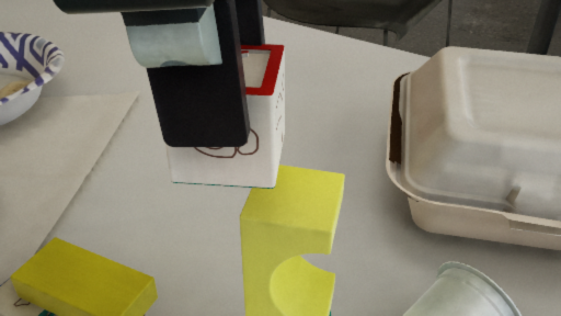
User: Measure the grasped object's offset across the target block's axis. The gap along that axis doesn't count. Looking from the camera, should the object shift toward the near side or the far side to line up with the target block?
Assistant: Far side
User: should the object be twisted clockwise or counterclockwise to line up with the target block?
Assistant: clockwise
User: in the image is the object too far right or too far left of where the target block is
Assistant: too far left
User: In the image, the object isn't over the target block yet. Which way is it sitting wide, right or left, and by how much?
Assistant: Left, 20 mm
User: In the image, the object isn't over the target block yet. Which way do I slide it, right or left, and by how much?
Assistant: Right, 20 mm
